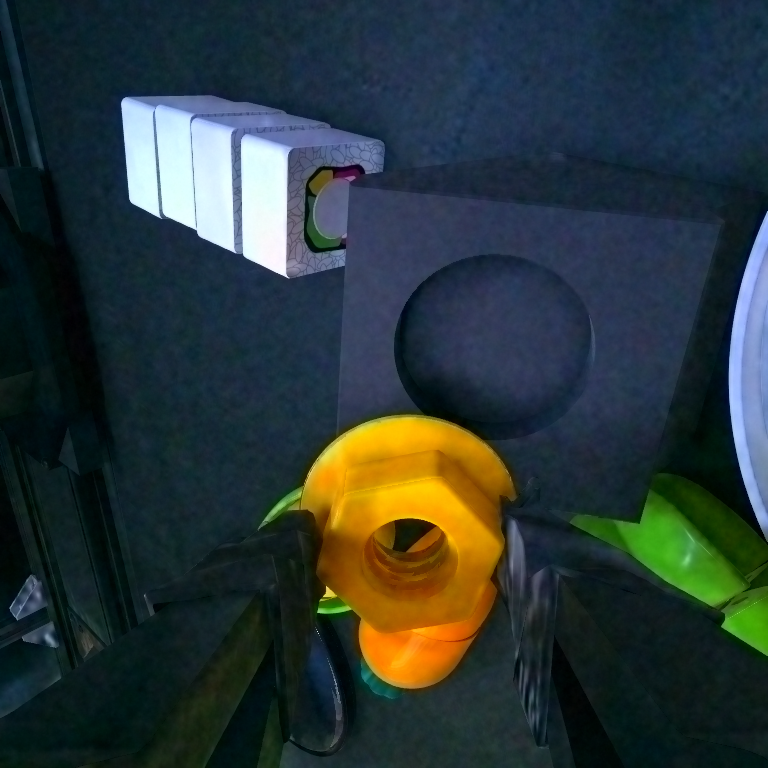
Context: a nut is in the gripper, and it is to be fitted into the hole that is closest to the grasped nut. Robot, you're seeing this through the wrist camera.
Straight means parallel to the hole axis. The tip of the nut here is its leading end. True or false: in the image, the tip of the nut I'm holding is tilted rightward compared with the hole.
False

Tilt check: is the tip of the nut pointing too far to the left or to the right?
left

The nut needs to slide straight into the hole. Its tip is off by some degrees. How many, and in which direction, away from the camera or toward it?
6 degrees, away from the camera.

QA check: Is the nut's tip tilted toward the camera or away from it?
The tip is tilted 6° away from the camera.

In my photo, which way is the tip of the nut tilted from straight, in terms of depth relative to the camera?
Away from the camera

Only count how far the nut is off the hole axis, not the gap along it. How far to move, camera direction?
18 mm toward the camera.

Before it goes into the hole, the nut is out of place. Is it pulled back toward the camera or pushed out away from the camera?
Pushed out

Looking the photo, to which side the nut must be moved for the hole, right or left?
Right

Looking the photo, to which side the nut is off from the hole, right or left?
Left
